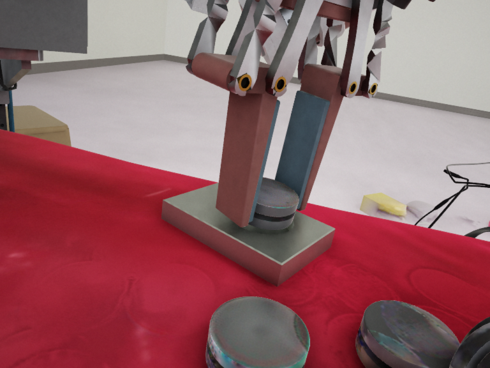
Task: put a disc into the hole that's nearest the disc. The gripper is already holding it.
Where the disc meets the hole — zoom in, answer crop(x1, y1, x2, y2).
crop(200, 160, 320, 280)
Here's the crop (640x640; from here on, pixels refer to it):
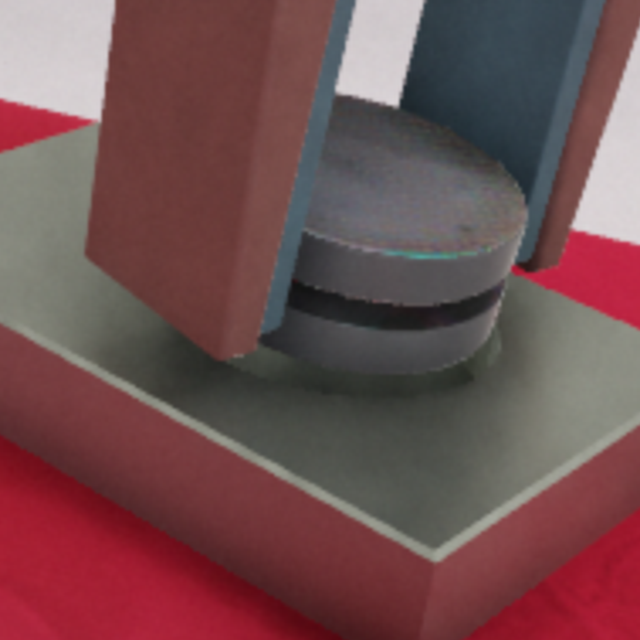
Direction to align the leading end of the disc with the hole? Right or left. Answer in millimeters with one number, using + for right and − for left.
0.5
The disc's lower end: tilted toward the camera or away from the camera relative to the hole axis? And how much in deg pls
away, 3°
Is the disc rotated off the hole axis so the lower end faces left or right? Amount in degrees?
left, 5°
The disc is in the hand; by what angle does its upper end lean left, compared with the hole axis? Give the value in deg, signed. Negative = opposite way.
-5
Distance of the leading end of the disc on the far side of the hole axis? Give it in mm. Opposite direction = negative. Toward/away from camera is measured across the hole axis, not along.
0.4
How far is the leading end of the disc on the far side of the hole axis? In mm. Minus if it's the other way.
0.4
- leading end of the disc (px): [330, 280]
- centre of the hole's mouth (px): [329, 309]
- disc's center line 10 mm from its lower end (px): [354, 192]
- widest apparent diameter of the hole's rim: 346 px
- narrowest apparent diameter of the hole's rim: 155 px
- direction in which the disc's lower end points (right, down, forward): [-0.22, 0.88, 0.43]
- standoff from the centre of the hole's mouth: 2.9 mm
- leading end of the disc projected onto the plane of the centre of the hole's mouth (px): [325, 306]
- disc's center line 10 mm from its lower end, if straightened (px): [346, 188]
